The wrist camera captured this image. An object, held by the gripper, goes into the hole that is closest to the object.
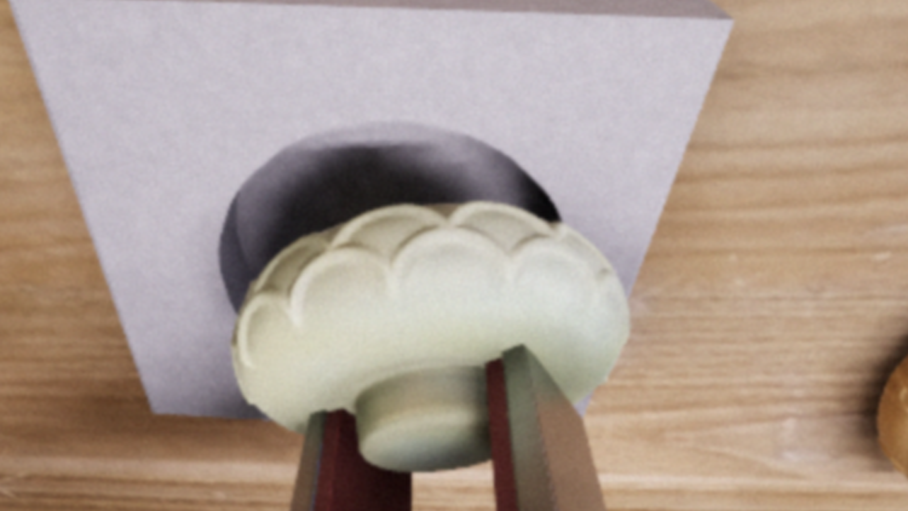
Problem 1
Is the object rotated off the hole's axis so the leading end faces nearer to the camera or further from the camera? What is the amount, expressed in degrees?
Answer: 17° nearer
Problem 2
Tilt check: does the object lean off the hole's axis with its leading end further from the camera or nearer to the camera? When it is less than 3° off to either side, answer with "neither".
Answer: Nearer
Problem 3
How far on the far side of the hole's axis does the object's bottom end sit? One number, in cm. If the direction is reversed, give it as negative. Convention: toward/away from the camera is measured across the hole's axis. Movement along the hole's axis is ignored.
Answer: -0.19
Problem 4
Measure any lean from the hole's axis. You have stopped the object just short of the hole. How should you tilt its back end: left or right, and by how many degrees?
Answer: Left, 8°
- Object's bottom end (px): (421, 307)
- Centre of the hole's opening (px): (391, 282)
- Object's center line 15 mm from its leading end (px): (431, 382)
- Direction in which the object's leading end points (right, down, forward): [-0.06, -0.83, 0.55]
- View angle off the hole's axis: 40°
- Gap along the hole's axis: 0.89 cm
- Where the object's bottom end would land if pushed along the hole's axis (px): (421, 276)
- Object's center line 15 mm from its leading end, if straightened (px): (420, 368)
